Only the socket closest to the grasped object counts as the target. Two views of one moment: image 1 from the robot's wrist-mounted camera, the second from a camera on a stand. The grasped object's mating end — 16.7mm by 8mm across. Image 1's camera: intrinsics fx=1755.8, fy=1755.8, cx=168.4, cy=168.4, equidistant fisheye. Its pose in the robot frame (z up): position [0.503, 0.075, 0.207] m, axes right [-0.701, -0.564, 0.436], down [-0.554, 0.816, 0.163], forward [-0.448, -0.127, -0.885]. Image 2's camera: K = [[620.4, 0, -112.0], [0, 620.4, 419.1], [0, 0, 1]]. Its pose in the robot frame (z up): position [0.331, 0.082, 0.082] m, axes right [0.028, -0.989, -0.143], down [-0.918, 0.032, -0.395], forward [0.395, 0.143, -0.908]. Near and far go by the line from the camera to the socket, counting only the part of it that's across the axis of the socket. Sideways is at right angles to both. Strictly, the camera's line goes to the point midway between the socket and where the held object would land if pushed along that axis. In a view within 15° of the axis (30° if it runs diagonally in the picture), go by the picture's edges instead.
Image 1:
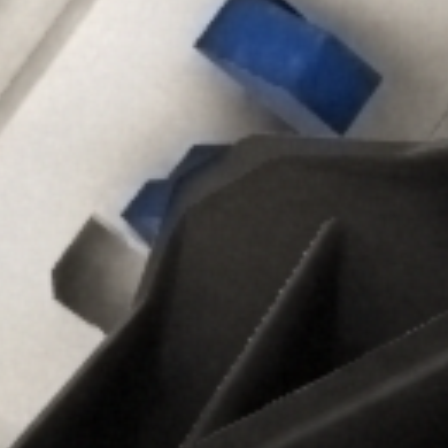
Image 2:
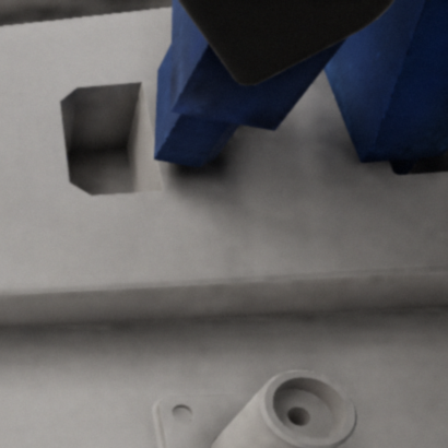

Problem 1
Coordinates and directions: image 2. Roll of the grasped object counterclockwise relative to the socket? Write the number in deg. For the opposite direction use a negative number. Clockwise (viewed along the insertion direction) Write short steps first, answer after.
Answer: Across its leading end, its midline runs from (155, 113) to (214, 124)
Matched to the socket, that would run from (155, 116) to (214, 120)
So it's rolled about 10° clockwise
=> -10
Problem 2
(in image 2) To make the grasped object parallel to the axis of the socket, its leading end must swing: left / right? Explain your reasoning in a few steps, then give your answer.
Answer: Leading end at (185, 118)
10 mm back along its center line: (227, 47)
If it were straight, that would be at (209, 47)
The difference has a component of 17.7 px right
At about 9.16 px/mm, that's 17.7 / 9.16 = 1.9 mm
Its back end leans asin(1.9 / 10) = 11° that way, so its leading end points left
=> Right
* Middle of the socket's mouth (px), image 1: (126, 292)
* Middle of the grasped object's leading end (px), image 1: (179, 236)
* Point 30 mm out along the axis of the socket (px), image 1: (241, 354)
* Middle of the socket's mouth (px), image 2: (108, 136)
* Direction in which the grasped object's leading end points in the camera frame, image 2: [-0.06, 0.38, 0.92]
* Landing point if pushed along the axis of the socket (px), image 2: (180, 132)
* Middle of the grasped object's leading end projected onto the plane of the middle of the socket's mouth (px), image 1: (171, 233)
